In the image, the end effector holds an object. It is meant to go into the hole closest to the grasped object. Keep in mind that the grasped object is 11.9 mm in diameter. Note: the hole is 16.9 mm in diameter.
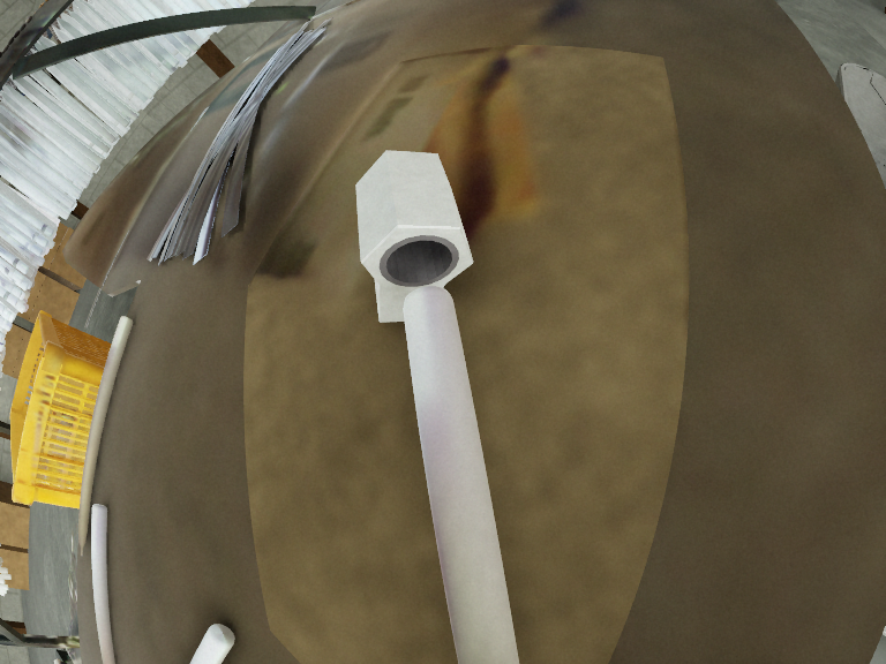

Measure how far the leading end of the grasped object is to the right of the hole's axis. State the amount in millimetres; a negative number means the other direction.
0.2

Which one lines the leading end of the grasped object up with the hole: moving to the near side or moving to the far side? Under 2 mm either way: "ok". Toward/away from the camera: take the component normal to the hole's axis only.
ok

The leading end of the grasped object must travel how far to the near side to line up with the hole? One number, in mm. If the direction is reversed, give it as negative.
-0.6

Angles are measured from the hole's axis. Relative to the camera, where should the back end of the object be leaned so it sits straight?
Away from the camera

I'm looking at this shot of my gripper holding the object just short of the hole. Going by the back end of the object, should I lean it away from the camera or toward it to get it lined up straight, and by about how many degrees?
Away from the camera, 2°

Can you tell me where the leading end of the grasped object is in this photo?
(427, 297)

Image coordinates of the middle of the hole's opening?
(419, 263)

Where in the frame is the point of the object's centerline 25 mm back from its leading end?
(443, 396)

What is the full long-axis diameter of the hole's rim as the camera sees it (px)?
67 px

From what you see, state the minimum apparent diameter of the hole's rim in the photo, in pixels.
41 px

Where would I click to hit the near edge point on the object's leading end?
(424, 283)

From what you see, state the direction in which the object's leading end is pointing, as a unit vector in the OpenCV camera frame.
[-0.15, -0.86, 0.50]

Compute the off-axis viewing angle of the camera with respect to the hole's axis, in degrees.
52°

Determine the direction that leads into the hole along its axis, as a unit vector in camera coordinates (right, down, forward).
[-0.18, -0.87, 0.46]

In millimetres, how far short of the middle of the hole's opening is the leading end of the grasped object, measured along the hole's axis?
11.1 mm

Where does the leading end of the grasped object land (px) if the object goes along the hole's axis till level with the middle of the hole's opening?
(419, 261)
